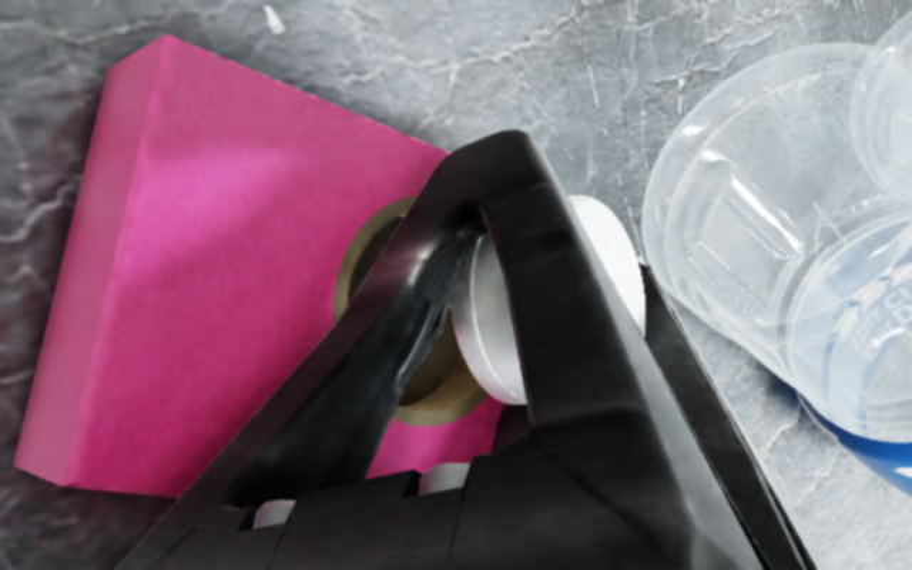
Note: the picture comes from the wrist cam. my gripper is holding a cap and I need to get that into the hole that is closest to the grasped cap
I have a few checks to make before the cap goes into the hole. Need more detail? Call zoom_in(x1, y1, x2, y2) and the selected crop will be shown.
zoom_in(280, 110, 680, 510)
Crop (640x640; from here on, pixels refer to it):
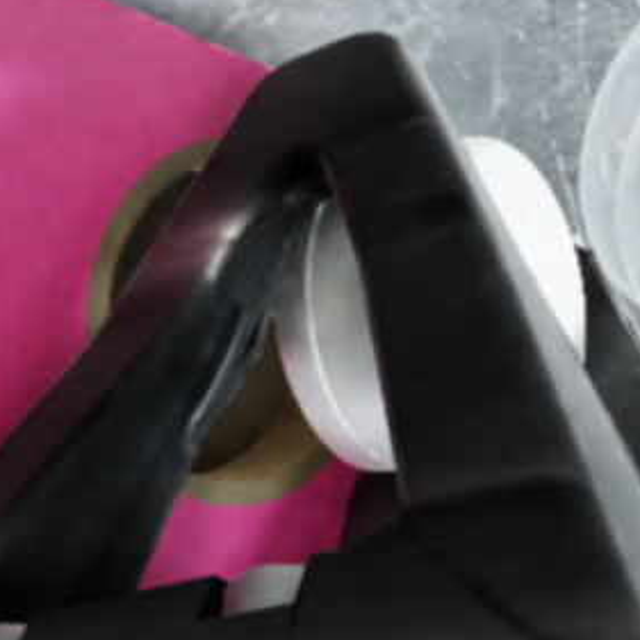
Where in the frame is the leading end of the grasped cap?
(366, 315)
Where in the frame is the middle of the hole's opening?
(244, 320)
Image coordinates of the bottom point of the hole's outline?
(248, 482)
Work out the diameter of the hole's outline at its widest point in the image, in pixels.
322
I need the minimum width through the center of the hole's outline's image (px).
254
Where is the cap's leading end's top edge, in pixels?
(350, 161)
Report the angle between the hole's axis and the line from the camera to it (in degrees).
38
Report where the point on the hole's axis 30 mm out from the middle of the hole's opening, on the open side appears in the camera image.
(466, 315)
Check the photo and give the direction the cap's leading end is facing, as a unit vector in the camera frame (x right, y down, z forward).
[-0.79, 0.13, 0.59]
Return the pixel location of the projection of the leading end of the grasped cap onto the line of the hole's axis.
(313, 319)
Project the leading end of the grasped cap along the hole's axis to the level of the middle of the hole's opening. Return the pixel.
(296, 316)
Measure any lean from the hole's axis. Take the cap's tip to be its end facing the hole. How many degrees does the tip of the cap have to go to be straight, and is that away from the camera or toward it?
14°, away from the camera
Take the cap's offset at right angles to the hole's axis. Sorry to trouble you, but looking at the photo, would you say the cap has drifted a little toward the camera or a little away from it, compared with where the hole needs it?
away
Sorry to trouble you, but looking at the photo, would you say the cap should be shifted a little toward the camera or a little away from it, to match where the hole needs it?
toward
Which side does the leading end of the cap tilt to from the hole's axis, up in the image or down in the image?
down
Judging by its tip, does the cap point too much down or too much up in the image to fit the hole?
down
